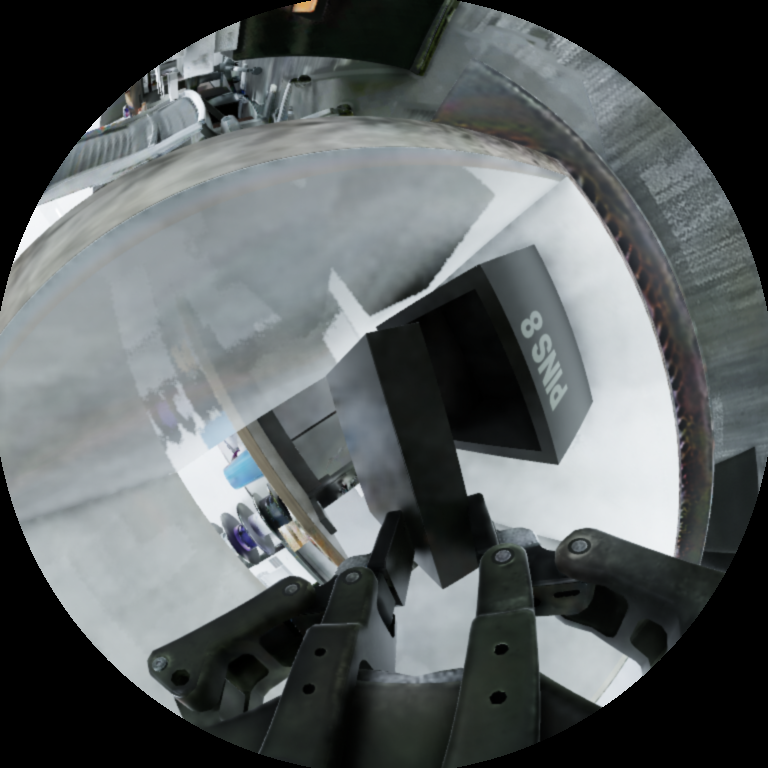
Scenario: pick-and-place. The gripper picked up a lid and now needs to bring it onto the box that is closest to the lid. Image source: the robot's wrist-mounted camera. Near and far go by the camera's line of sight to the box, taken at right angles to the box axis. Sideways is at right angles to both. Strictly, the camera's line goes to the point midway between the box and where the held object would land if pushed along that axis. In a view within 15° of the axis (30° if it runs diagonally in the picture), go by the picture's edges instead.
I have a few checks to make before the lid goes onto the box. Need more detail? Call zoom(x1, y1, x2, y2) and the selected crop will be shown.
zoom(160, 140, 620, 600)
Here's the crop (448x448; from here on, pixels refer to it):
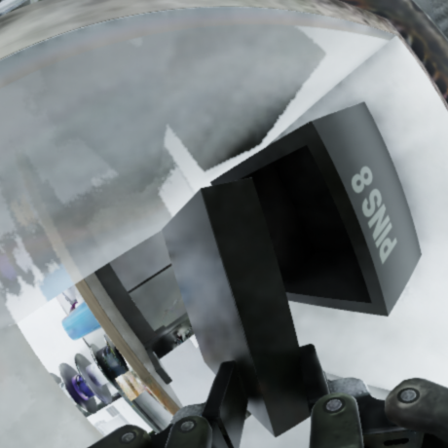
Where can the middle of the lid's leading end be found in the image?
[235, 298]
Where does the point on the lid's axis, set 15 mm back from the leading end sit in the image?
[209, 308]
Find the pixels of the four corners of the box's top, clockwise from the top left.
[210, 183], [310, 120], [388, 317], [274, 299]
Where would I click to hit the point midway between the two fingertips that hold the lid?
[271, 370]
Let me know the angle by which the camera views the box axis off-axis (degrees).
54°
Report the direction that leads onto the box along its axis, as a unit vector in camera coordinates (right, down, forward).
[0.76, -0.50, 0.40]
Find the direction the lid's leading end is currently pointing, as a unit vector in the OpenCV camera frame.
[0.90, -0.27, 0.35]
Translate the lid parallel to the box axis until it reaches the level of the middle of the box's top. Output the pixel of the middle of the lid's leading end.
[289, 254]
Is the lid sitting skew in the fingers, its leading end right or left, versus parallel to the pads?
right
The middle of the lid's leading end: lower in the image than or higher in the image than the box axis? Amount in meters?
lower, 0.0070 m
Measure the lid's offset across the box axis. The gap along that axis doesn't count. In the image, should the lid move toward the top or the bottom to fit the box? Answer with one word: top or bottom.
top
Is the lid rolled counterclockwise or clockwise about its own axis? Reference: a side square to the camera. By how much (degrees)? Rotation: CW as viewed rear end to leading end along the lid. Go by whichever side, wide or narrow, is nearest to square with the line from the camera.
clockwise, 15°
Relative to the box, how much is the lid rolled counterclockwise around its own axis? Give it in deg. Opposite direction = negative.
3
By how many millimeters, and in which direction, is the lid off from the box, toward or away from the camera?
10.1 mm away from the camera
